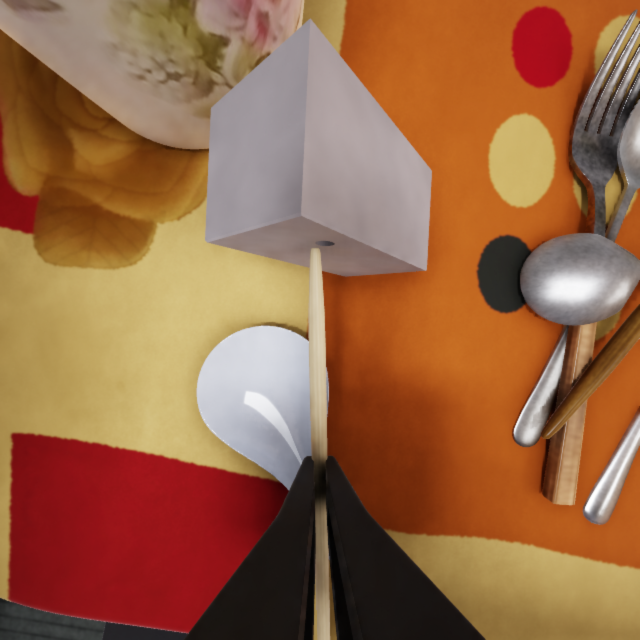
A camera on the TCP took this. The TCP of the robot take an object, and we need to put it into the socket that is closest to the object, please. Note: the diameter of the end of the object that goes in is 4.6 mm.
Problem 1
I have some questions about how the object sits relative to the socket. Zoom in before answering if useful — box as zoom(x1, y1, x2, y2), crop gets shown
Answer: zoom(240, 220, 360, 340)
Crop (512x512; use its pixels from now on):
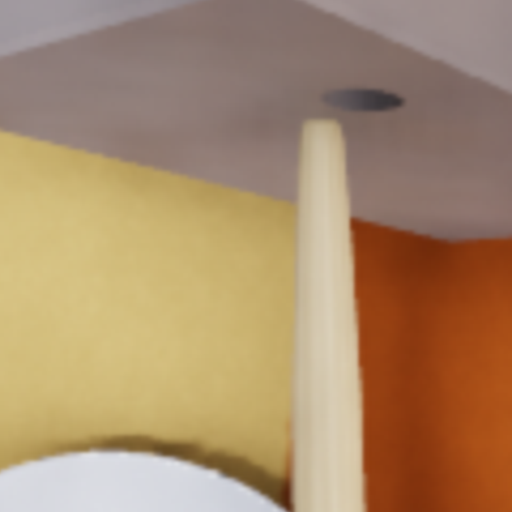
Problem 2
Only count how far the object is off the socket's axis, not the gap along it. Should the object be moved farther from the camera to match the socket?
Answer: No
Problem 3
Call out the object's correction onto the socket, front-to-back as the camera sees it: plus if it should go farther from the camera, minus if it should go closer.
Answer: -2.1 mm
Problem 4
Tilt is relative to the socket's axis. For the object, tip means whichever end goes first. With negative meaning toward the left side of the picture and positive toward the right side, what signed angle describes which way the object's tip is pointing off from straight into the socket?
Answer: -4°
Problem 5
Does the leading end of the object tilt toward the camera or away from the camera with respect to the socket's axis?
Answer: toward
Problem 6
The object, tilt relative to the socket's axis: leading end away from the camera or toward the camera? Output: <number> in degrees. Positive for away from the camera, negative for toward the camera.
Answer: -15
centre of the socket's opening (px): [362, 100]
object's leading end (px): [320, 119]
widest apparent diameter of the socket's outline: 84 px
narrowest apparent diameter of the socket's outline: 22 px
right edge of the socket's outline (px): [404, 102]
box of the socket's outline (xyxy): [320, 88, 404, 111]
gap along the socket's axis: 0.8 mm
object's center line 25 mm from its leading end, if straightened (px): [302, 509]
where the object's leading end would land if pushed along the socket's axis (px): [321, 107]
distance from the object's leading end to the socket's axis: 3.3 mm
